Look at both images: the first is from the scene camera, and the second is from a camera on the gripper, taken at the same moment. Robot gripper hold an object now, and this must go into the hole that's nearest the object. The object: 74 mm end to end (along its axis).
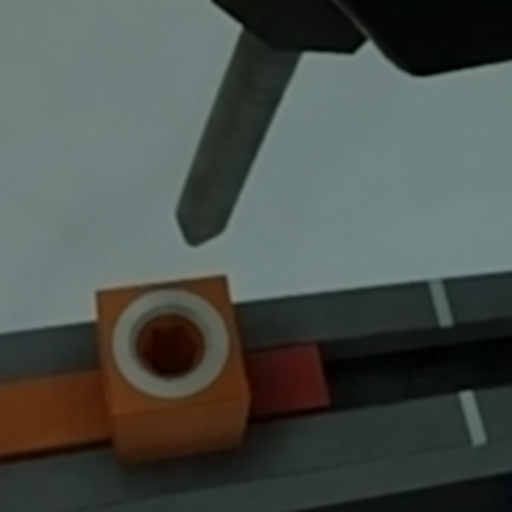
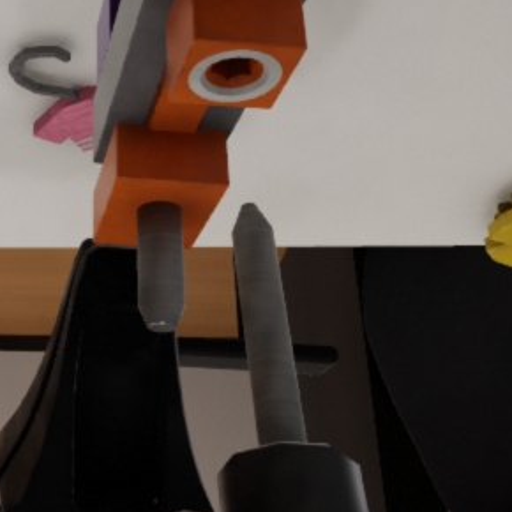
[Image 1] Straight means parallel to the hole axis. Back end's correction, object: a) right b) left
b
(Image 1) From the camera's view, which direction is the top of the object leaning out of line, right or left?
Right
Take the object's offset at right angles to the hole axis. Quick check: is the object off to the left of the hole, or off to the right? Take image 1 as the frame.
It's off to the right.
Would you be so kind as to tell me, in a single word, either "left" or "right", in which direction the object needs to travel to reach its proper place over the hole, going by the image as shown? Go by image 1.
left
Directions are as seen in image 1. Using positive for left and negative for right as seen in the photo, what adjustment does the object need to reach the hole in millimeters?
+1.9 mm
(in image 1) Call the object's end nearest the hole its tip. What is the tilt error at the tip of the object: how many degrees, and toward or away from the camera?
1.5° toward the camera
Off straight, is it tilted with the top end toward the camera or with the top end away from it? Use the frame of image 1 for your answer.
Top away
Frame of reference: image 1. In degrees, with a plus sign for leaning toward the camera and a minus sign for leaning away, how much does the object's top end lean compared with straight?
-1.5°
